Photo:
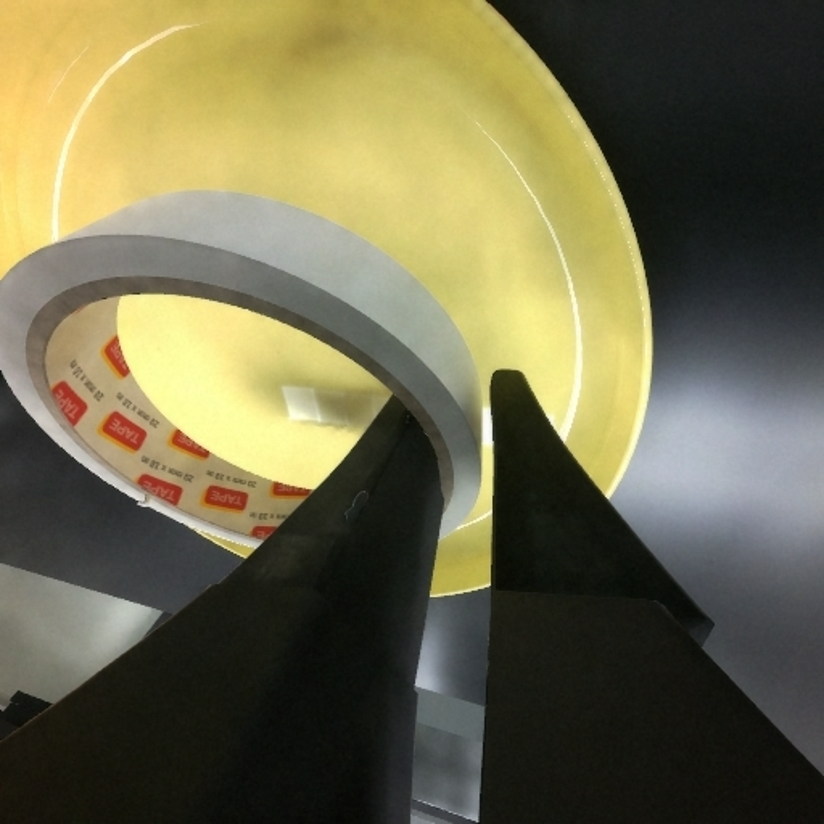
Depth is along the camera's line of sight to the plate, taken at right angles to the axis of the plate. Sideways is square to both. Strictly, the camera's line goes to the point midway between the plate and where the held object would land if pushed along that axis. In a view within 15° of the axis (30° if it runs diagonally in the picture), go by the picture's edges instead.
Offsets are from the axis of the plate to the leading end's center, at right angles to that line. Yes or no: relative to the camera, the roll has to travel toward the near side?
No

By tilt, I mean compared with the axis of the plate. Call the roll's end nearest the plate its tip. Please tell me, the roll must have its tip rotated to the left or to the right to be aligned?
To the right.

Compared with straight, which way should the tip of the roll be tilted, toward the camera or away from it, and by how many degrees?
Away from the camera, 3°

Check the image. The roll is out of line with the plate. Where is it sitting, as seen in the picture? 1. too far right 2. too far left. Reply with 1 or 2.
1

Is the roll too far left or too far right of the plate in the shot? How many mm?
Right, 1.6 mm

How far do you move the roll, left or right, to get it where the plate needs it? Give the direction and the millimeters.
1.6 mm left
